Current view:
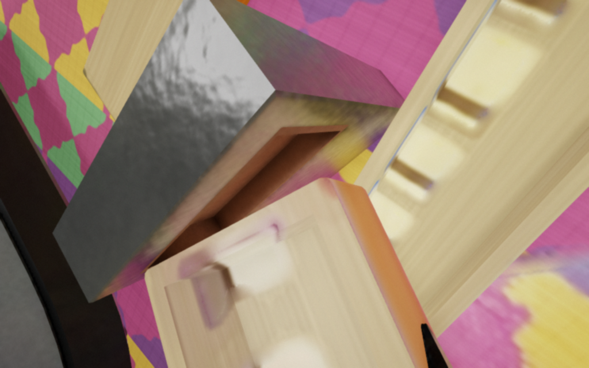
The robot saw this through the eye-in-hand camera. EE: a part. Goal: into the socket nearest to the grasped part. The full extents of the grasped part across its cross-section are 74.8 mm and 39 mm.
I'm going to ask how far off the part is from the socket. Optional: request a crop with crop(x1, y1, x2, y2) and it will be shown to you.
crop(110, 28, 450, 368)
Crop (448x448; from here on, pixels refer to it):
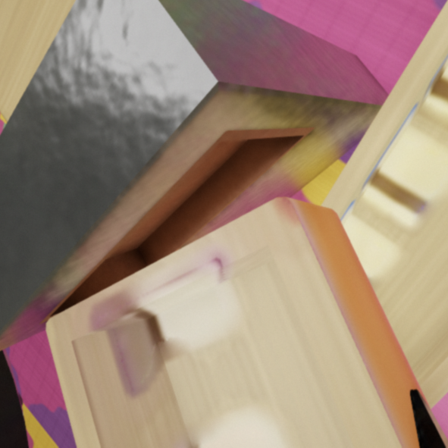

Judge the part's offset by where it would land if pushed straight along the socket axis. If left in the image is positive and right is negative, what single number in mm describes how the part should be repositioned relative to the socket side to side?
-1 mm

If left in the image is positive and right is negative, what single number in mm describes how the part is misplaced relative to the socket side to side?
+1 mm
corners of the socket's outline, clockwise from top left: (220,141), (304,135), (151,271), (48,317)
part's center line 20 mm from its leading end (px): (219,332)

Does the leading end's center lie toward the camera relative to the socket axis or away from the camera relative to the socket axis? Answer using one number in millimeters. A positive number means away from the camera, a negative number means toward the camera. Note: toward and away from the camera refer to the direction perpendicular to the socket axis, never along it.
-3

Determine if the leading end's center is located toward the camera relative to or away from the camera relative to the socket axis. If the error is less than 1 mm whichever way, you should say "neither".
toward
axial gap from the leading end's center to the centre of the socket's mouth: 11 mm
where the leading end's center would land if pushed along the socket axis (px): (170,227)

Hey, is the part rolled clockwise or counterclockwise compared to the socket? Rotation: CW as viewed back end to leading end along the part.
clockwise

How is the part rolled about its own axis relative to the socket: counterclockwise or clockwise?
clockwise

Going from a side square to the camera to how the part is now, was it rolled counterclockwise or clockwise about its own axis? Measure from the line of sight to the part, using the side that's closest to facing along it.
counterclockwise
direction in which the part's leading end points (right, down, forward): [-0.37, -0.89, 0.25]
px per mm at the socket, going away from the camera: 0.8
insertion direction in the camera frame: [-0.57, -0.81, 0.17]
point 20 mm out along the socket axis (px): (214,286)
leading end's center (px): (193,261)
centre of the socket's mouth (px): (175,227)
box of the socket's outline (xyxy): [48, 135, 304, 317]
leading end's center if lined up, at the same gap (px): (197,260)

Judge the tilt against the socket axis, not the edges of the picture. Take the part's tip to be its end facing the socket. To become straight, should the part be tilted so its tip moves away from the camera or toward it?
It should be tilted so its tip moves toward the camera.

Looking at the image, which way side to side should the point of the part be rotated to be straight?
Left

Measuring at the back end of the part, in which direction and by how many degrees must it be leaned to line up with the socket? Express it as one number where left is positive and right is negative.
-12.6°
